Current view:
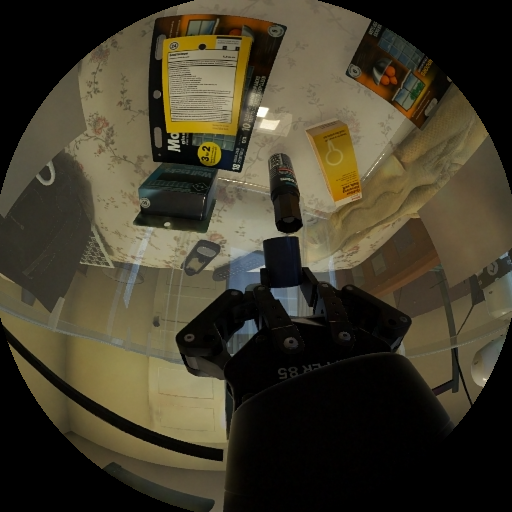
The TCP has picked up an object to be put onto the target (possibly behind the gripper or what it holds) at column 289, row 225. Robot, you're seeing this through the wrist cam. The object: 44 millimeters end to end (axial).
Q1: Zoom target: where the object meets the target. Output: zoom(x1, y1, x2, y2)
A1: zoom(200, 200, 330, 330)
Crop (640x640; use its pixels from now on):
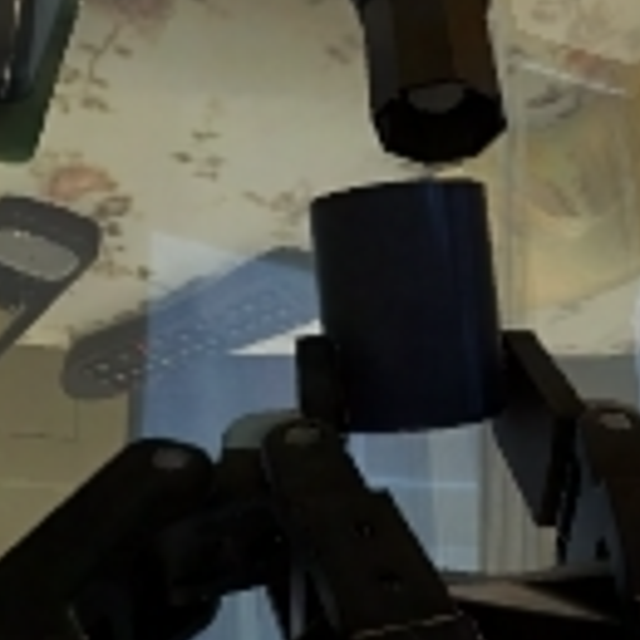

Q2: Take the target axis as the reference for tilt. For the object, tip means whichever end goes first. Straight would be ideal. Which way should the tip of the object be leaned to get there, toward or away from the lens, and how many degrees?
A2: Away from the lens, 26.2°

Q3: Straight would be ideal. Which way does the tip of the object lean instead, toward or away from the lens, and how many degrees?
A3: Toward the lens, 26.2°
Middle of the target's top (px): [440, 124]
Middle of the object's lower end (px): [396, 195]
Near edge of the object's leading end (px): [392, 181]
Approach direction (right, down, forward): [0.00, -0.87, 0.49]
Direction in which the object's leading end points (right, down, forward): [-0.10, -0.99, 0.07]
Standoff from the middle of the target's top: 17.7 mm
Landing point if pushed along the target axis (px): [390, 124]
